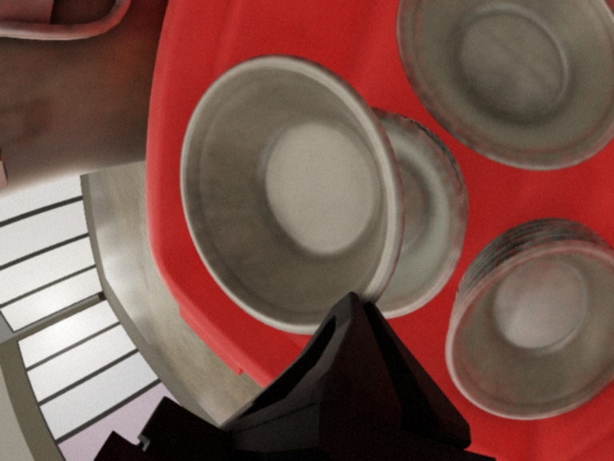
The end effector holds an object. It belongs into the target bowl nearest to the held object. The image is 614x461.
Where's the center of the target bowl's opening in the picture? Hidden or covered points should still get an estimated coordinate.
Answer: (347, 221)
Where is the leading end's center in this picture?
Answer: (314, 188)
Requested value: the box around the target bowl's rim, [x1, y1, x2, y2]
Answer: [268, 113, 454, 313]
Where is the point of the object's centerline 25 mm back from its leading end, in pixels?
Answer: (291, 194)
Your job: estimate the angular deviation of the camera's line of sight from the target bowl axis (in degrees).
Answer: 31
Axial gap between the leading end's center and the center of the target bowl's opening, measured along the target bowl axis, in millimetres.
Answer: 4.1 mm
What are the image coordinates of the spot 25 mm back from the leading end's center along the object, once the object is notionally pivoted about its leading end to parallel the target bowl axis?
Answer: (291, 195)
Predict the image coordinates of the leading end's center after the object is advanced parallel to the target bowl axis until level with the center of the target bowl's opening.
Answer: (318, 186)
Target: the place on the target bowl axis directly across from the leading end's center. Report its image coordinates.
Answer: (344, 223)
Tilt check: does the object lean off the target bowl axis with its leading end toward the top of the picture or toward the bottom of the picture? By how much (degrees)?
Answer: 1 degree down
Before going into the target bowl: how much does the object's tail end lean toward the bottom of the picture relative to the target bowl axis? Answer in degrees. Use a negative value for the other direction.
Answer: -1
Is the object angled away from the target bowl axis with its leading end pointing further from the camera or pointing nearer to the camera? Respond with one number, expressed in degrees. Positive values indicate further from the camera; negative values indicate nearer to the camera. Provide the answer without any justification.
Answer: 0
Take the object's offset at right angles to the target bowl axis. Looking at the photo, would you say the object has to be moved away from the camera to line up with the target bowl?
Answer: No
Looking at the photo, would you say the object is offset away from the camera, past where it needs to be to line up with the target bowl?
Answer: Yes
